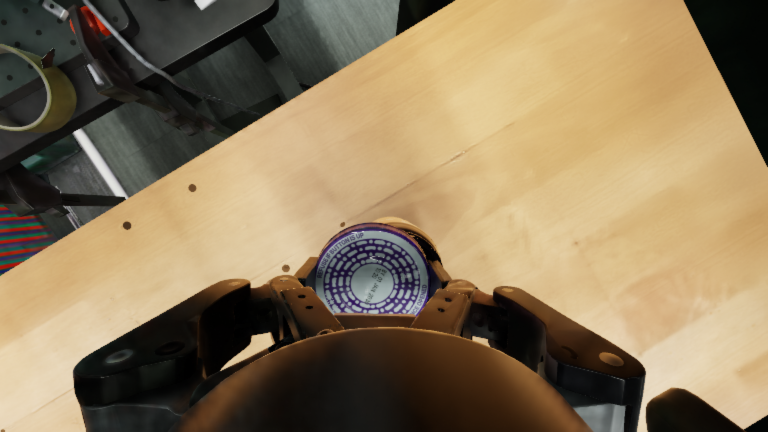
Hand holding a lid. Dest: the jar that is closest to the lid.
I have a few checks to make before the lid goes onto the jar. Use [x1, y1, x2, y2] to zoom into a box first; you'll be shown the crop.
[270, 120, 550, 400]
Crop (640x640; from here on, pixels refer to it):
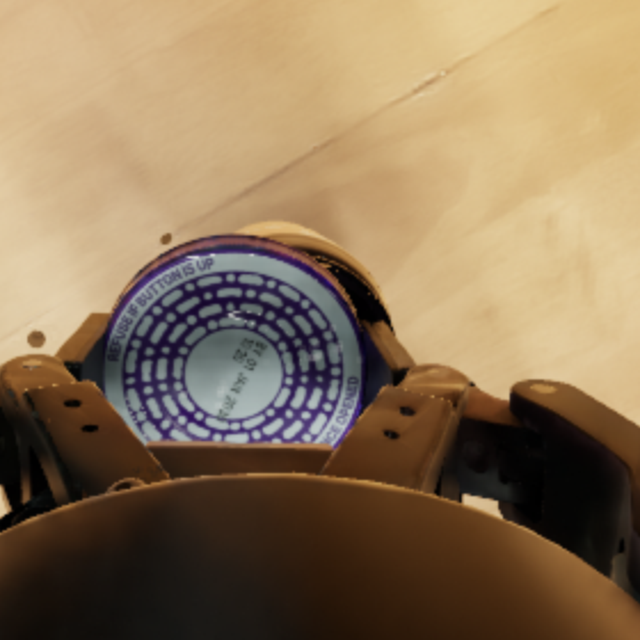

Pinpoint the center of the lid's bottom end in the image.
(234, 360)

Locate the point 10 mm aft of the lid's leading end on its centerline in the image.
(233, 377)

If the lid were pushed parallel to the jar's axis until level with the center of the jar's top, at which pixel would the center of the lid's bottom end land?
(234, 349)

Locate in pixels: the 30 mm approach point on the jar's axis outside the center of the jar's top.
(303, 405)

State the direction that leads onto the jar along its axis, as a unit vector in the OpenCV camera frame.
[-0.03, -0.04, 1.00]

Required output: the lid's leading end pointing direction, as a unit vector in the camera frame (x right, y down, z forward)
[-0.04, -0.21, 0.98]

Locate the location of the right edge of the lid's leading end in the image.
(363, 358)

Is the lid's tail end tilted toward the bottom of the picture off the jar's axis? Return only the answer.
yes

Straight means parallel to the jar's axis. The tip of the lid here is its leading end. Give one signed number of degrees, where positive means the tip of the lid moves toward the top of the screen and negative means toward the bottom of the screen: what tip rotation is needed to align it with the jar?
-10

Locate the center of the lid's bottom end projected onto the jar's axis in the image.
(297, 381)

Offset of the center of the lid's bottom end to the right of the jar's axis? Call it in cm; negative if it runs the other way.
-1.62

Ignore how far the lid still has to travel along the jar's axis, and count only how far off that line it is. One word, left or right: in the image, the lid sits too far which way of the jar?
left

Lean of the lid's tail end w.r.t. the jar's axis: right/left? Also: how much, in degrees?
right, 1 degree

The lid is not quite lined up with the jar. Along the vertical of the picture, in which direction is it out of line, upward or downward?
Upward

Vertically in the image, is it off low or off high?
High

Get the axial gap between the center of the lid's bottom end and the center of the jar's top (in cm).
1.13 cm

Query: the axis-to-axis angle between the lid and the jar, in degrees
10 degrees
